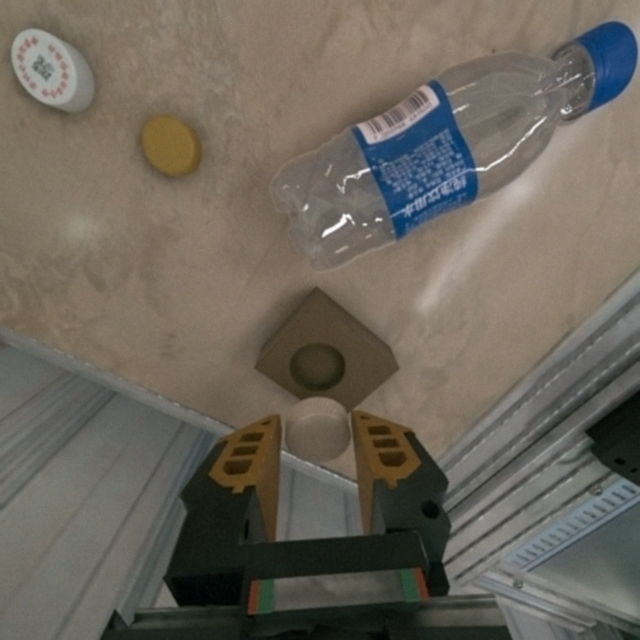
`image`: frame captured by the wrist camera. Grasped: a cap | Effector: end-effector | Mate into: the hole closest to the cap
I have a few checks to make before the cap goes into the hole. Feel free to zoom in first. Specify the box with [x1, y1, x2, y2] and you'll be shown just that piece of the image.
[240, 310, 390, 460]
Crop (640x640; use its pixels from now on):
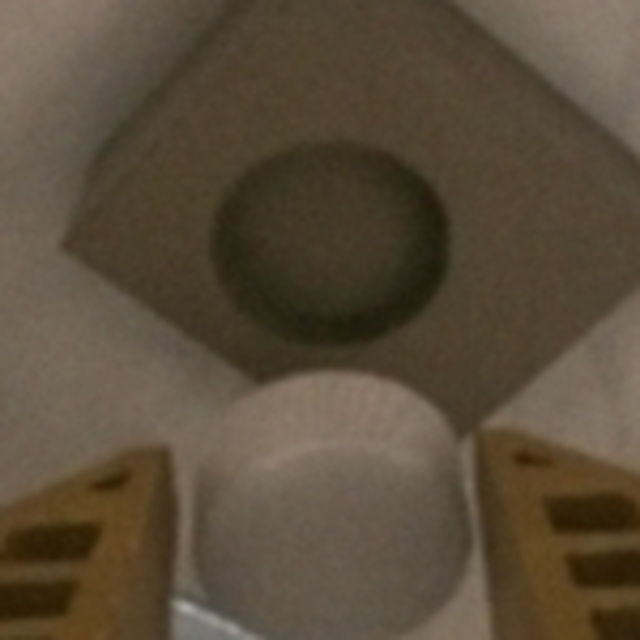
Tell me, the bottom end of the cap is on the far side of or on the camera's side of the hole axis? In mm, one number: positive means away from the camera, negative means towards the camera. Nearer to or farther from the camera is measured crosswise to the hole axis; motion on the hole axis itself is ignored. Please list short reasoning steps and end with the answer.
Leading end at (328, 478), hole at (331, 248)
Gap along the axis ≈ 31.4 mm
Pushed straight in, it lands at (331, 334)
Its miss has a component of 86.5 px away from the camera
Scale that way ≈ 5.41 px/mm
Offset = 86.5 / 5.41 = 16.0 mm
Answer: 16.0
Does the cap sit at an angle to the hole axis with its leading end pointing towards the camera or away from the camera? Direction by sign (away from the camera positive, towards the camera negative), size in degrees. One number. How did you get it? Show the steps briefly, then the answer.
Leading end at (328, 478)
10 mm back along its center line: (332, 535)
If it were straight, that would be at (327, 535)
The difference has a component of 0.3 px away from the camera
At about 5.96 px/mm, that's 0.3 / 5.96 = 0.1 mm
Its back end leans asin(0.1 / 10) = 1° that way, so its leading end points towards the camera
Answer: -1
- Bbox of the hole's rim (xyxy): [210, 141, 452, 346]
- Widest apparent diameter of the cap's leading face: 268 px
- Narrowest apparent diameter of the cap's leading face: 205 px
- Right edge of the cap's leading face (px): (461, 475)
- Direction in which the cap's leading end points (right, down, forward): [-0.06, -0.41, 0.91]
